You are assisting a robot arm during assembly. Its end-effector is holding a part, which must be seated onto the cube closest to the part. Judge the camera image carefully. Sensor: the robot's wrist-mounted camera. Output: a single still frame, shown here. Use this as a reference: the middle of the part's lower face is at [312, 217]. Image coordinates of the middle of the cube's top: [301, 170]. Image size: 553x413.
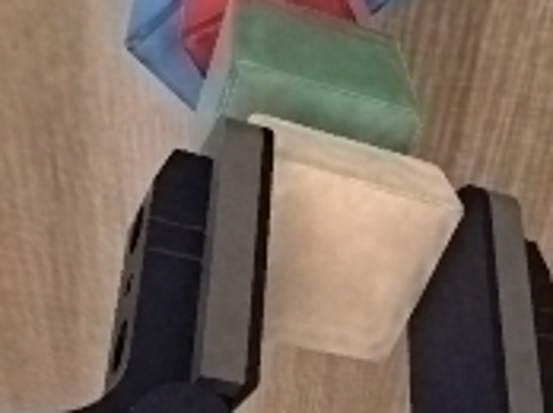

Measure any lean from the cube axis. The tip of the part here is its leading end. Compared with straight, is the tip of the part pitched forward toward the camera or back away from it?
The tip is pitched back away from the camera.
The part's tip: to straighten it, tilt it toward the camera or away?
Toward, by 5°.
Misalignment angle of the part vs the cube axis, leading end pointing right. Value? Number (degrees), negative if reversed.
-7
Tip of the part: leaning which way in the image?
Left
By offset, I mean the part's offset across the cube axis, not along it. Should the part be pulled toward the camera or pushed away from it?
pulled
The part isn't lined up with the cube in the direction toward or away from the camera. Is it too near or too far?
Too far
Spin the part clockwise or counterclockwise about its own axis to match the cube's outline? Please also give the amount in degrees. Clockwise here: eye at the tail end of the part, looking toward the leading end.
counterclockwise, 3°
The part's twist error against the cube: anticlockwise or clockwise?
The twist error is clockwise.
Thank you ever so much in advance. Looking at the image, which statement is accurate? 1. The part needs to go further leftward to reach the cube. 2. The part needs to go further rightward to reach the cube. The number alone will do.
1
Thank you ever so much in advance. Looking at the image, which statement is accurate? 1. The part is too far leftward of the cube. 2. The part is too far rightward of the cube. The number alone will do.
2
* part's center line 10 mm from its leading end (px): [324, 252]
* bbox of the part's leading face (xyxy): [187, 108, 438, 311]
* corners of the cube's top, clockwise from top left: [233, 59], [429, 115], [358, 263], [181, 221]
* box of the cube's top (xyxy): [181, 59, 429, 263]
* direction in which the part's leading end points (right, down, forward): [-0.19, -0.54, 0.82]
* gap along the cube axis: 5.1 mm
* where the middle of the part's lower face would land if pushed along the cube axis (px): [310, 199]
